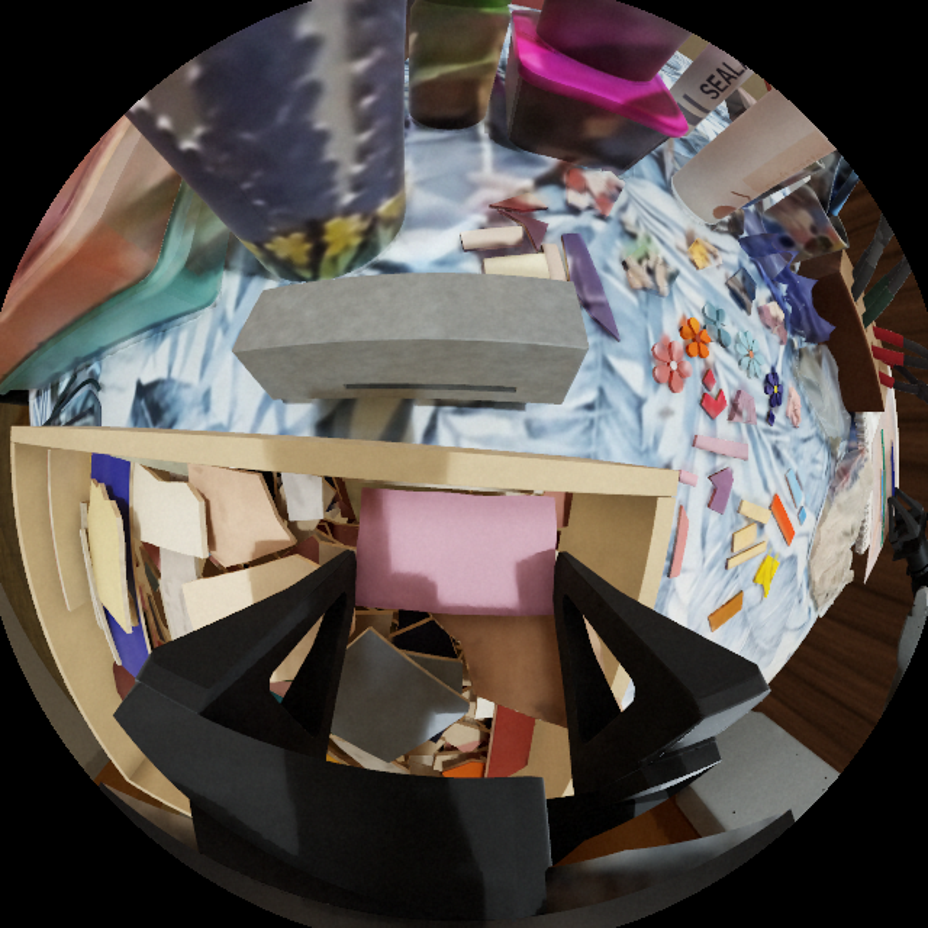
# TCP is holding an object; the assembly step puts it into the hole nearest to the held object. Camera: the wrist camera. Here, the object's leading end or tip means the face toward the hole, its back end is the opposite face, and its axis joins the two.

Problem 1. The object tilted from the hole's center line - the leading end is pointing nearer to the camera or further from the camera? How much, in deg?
9° nearer

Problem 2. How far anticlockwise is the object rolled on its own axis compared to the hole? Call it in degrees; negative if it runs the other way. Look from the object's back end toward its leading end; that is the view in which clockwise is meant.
-1

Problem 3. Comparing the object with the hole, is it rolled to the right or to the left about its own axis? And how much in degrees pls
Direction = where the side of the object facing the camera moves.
1° right

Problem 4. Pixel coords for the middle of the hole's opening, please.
(427, 386)

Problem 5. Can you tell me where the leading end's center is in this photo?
(457, 492)

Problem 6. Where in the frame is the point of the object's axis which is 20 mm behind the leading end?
(455, 550)

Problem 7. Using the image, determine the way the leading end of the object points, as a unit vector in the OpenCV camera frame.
[0.04, -0.98, 0.20]

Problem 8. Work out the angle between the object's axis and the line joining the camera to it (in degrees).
83

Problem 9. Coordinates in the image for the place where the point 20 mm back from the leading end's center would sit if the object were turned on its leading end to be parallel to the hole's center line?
(455, 549)

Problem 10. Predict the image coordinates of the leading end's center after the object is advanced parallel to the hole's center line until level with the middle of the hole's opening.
(463, 390)

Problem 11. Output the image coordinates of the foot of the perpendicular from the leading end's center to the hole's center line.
(417, 489)
